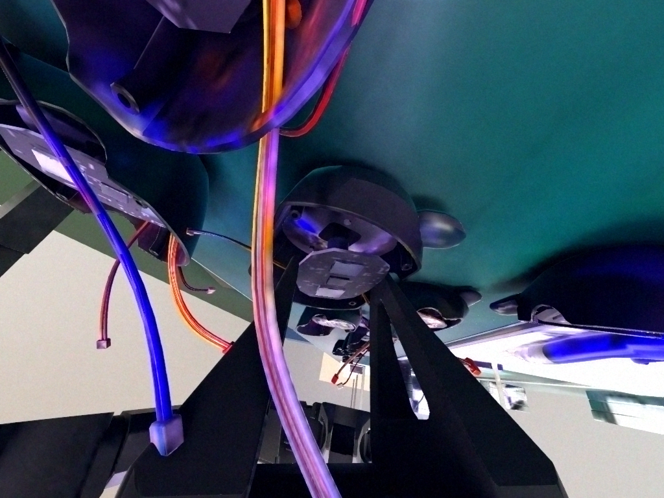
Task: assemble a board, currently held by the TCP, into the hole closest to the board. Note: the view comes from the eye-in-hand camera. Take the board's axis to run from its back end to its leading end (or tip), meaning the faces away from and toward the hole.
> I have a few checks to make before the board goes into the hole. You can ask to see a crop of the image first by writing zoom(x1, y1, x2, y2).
zoom(290, 190, 390, 290)
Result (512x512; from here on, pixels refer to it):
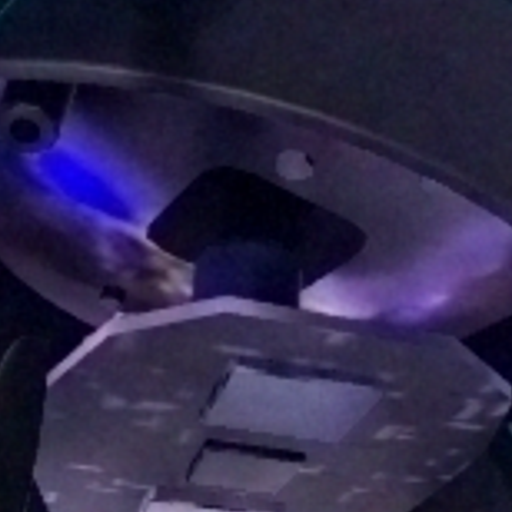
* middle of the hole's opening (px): (253, 237)
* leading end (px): (247, 260)
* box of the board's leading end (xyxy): [194, 231, 300, 287]
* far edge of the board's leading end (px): (242, 286)
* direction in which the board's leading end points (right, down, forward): [0.06, -0.87, 0.49]
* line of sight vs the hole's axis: 57°
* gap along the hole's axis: 3 mm
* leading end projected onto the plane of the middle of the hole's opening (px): (252, 236)
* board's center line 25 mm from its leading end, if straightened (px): (206, 468)
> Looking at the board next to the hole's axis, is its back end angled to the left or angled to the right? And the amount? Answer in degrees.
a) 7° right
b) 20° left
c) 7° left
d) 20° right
a
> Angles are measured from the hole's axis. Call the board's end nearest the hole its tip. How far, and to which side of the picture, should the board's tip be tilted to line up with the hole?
7° to the right
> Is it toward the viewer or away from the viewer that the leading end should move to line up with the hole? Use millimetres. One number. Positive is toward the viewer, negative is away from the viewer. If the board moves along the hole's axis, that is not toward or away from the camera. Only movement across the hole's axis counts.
0
